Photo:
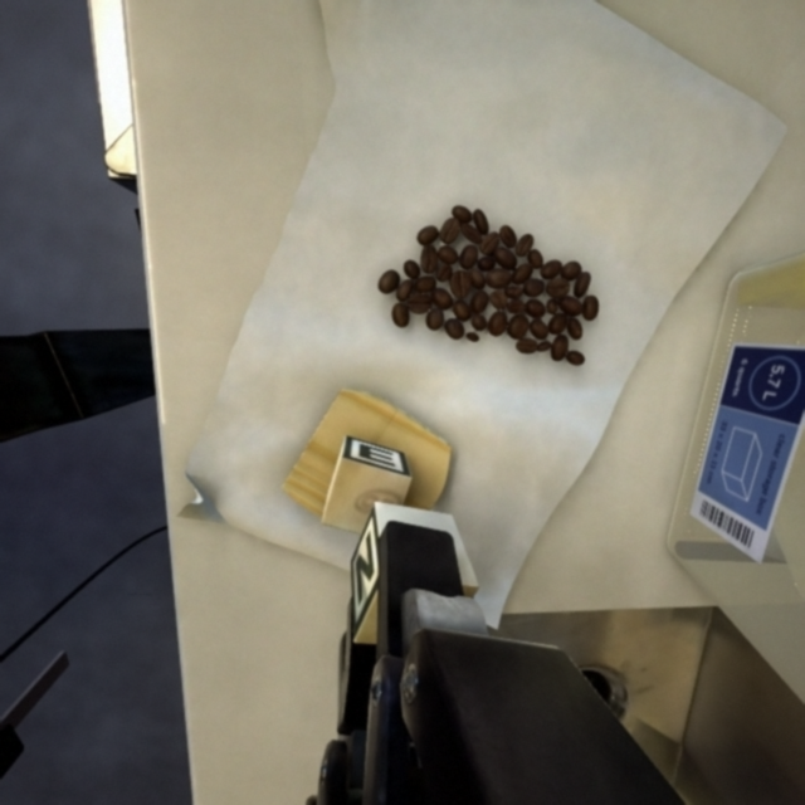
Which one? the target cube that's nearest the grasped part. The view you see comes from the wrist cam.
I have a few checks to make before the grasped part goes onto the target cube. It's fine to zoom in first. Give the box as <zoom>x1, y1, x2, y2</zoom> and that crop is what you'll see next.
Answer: <zoom>260, 420, 540, 700</zoom>
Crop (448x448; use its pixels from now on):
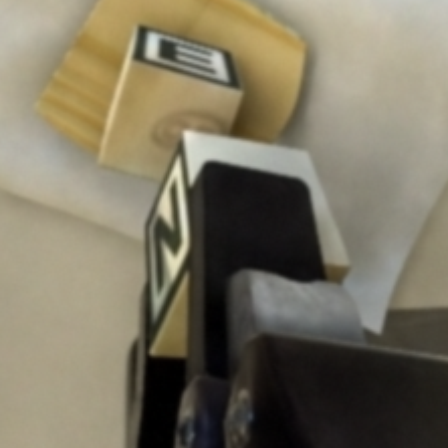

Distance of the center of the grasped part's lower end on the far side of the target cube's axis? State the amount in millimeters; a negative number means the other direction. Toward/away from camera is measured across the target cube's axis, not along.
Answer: +9

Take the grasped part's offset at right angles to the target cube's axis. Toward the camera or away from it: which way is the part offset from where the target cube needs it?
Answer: Away

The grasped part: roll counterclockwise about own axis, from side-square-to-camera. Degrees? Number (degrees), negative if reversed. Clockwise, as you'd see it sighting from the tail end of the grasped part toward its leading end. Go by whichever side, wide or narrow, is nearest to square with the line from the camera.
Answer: -27

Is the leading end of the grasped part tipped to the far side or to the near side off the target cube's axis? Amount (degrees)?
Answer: 16° to the near side

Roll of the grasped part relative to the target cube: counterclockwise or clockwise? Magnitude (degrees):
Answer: 0°

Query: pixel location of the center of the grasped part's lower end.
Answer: [225, 188]

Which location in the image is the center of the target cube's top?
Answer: [170, 130]

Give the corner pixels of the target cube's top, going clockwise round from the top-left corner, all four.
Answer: [129, 59], [246, 91], [209, 196], [95, 168]

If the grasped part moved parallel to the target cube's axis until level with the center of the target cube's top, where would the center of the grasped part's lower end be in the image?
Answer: [220, 157]
